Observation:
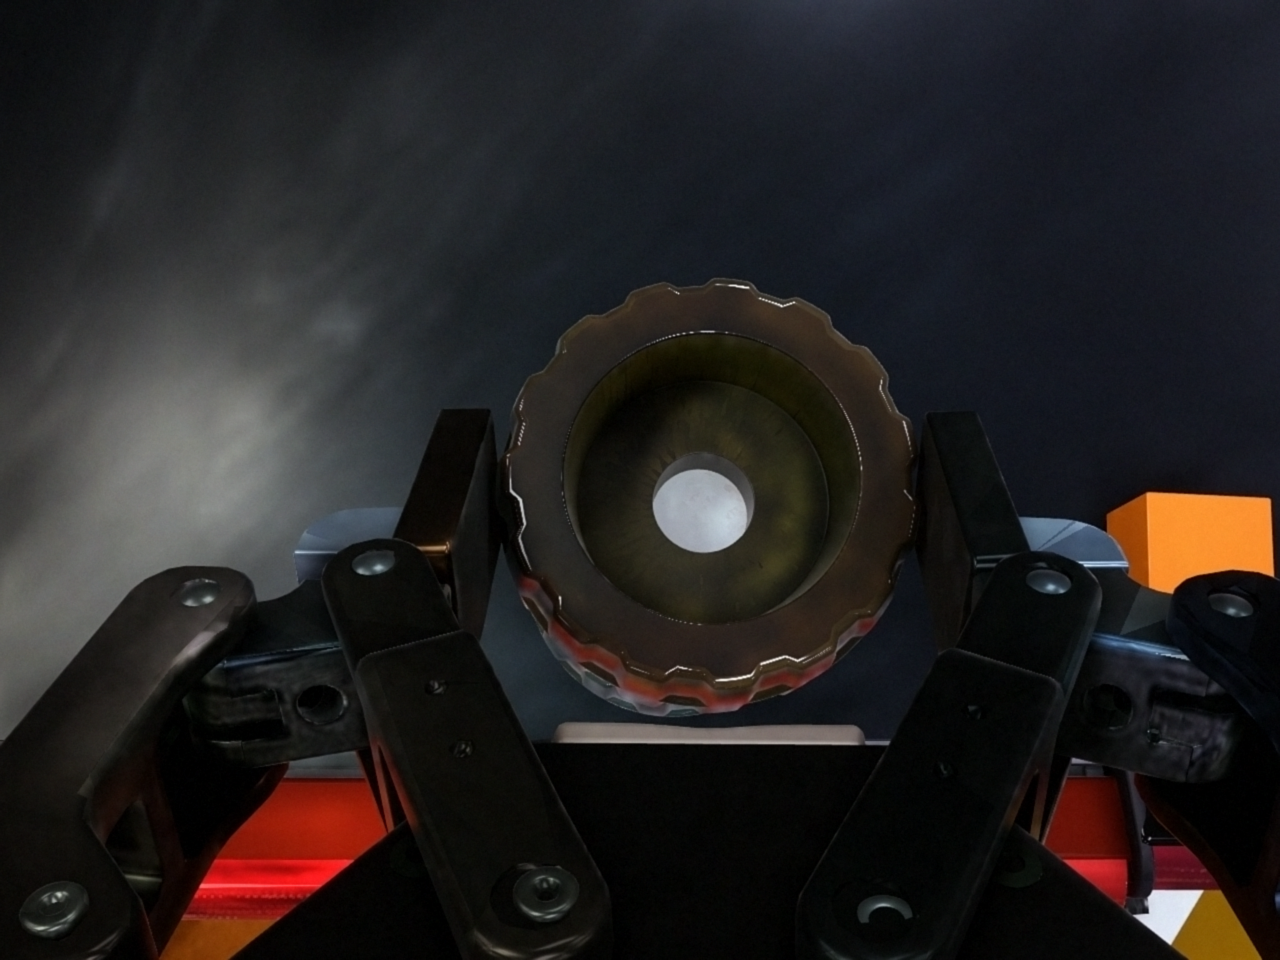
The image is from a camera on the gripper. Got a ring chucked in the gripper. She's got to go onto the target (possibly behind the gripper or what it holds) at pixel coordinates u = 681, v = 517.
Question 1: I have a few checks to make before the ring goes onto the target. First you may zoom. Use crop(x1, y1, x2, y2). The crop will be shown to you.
crop(410, 240, 1090, 920)
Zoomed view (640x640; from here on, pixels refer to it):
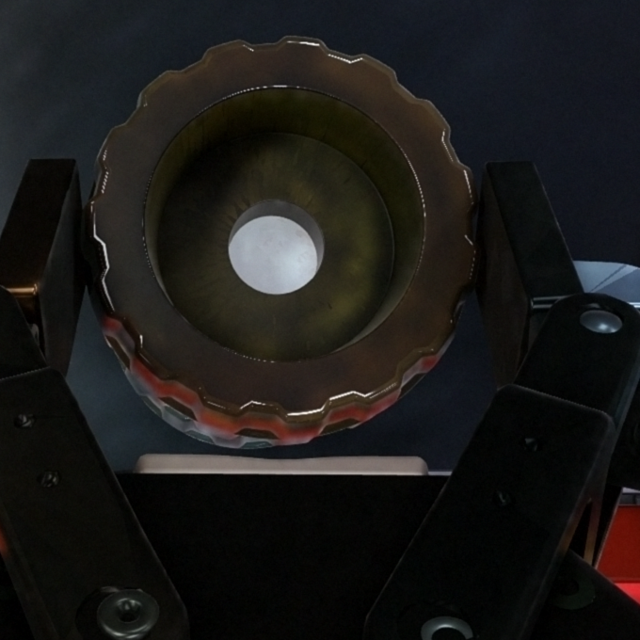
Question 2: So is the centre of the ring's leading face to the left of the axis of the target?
No
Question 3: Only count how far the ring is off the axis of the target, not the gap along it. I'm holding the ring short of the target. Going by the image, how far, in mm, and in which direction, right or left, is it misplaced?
2 mm, right
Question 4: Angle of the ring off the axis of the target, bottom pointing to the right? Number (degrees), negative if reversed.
+0.5
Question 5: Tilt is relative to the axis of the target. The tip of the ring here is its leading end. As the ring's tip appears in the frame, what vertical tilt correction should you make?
Tip tilted up
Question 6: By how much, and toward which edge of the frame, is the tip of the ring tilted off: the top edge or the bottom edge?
1.6° toward the bottom edge
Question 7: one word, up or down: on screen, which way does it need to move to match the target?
up
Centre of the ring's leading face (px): (271, 261)
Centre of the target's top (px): (255, 261)
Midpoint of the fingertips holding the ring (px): (286, 200)
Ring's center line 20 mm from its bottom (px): (279, 237)
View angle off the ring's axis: 11.1 deg
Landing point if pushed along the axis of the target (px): (269, 266)
